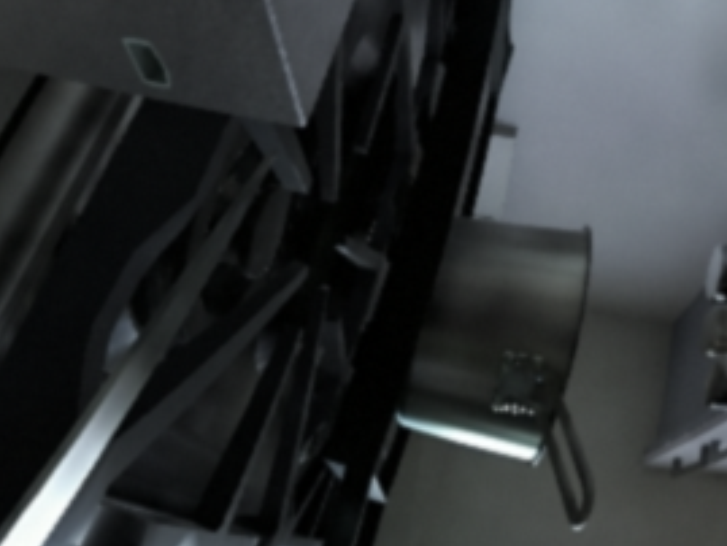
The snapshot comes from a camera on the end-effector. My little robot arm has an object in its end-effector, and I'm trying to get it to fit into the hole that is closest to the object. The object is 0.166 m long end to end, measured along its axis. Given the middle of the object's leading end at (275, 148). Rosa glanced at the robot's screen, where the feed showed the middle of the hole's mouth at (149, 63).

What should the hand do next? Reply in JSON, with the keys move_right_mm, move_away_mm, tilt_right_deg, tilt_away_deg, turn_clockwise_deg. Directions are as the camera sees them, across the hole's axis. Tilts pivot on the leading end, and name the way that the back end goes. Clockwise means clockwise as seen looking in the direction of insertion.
{"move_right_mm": -19.5, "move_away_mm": 17.1, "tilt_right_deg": 7, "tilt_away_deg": 0, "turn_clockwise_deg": 0}
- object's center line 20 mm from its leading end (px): (189, 289)
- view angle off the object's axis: 61.5 deg
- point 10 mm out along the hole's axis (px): (118, 118)
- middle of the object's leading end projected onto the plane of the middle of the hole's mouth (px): (308, 67)
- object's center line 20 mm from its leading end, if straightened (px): (209, 300)
